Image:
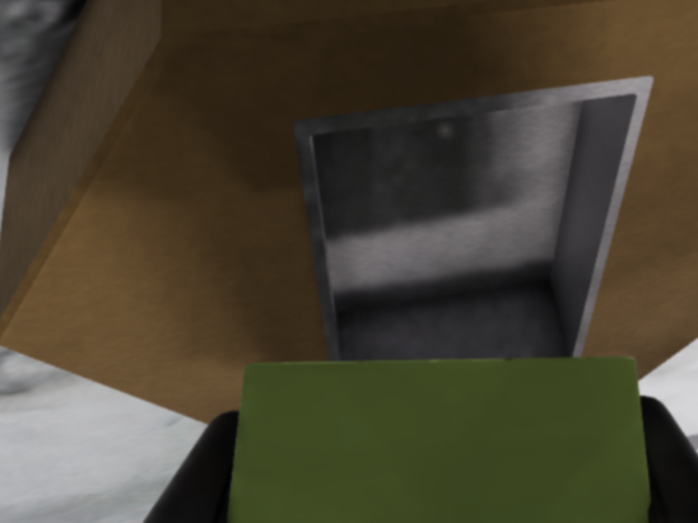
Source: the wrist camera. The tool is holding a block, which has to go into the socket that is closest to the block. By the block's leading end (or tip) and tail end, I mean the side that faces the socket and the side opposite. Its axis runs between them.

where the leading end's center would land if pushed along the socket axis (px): (412, 266)
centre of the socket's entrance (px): (467, 272)
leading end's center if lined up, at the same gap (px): (505, 461)
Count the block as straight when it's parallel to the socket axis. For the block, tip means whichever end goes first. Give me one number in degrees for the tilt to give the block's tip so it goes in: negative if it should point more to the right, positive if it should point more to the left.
+10°
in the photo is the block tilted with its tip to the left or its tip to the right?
right
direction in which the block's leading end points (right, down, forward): [-0.03, -0.81, 0.59]
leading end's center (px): (444, 461)
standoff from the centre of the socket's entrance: 2.3 cm
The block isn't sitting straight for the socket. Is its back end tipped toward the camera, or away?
Away
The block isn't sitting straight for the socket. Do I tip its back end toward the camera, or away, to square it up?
Toward
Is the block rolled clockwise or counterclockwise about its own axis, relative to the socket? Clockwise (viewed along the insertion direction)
counterclockwise
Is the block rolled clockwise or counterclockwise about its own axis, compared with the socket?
counterclockwise
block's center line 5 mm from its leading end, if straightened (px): (452, 510)
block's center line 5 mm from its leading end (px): (444, 512)
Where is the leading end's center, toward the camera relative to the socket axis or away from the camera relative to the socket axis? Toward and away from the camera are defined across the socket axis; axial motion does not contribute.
toward
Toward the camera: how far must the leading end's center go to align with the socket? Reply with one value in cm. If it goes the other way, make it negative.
-0.4
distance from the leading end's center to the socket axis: 0.8 cm
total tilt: 11 degrees
